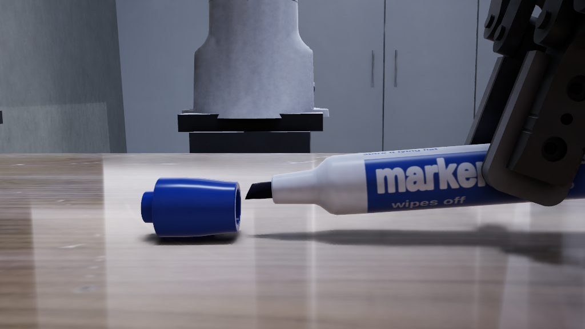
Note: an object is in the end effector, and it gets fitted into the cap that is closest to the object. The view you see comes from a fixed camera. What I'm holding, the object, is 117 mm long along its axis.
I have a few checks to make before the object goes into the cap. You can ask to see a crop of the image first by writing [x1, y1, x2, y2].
[220, 130, 360, 270]
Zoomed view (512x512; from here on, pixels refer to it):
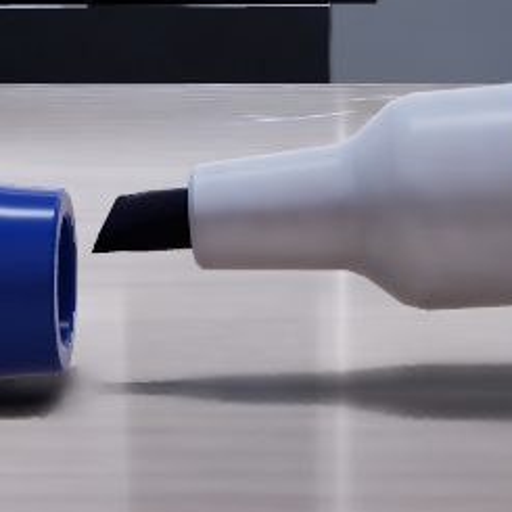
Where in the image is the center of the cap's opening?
(66, 280)
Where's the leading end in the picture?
(91, 235)
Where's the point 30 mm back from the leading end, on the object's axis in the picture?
(452, 209)
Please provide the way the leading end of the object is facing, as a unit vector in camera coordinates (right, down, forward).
[-1.00, 0.07, 0.07]
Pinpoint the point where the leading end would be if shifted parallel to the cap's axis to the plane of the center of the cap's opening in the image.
(68, 235)
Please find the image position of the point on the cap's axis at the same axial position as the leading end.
(89, 280)
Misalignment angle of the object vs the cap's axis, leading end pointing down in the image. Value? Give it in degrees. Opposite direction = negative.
4
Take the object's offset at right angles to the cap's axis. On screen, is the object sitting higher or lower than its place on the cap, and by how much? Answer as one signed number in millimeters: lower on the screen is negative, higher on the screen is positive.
+4 mm
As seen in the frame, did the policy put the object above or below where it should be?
Above
